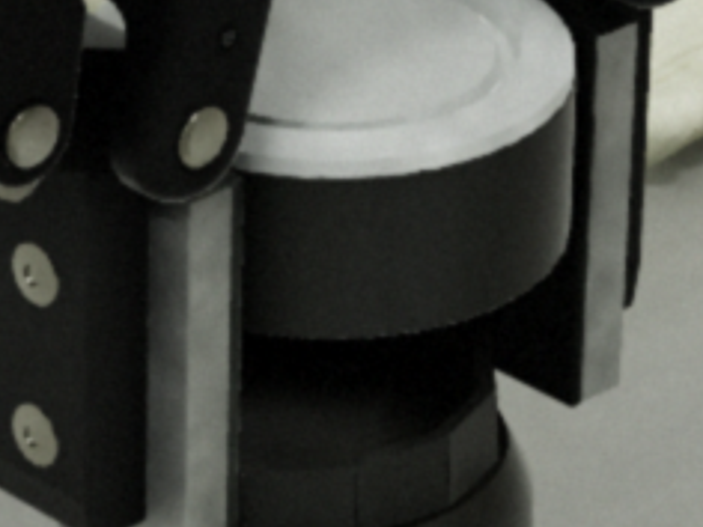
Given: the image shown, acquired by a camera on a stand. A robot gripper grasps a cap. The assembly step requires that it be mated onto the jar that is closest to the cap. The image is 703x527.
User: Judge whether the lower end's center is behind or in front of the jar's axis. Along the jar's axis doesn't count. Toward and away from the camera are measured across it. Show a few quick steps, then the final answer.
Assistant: Lower end at (324,222), jar at (289,373)
Gap along the axis ≈ 12.8 mm
Pushed straight on, it lands at (329,357)
Its miss has a component of 15.0 px away from the viewer
Scale that way ≈ 5.38 px/mm
Offset = 15.0 / 5.38 = 2.8 mm
So: behind
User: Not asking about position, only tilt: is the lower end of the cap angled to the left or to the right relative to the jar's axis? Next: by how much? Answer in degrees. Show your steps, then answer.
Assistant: Lower end at (324,222)
10 mm back along its center line: (326,117)
If it were straight, that would be at (320,115)
The difference has a component of 6.1 px to the right
At about 11.95 px/mm, that's 6.1 / 11.95 = 0.5 mm
Its upper end leans asin(0.5 / 10) = 3° that way, so its lower end points to the left
So: 3° left
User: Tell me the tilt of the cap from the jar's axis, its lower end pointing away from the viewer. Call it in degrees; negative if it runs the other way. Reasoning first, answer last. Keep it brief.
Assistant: If it were straight, the cap would be seen about 64° from end-on
It's seen about 62° from end-on
Its upper end leans 64 - 62 = 2° toward the viewer, so its lower end points away from the viewer
So: 2
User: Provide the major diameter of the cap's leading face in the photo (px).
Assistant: 488
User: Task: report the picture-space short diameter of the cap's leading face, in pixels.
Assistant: 228
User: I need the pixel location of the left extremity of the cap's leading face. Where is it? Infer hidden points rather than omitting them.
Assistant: (79,221)
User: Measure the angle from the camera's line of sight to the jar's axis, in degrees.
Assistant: 63
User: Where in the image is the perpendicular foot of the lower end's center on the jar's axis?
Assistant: (283,238)
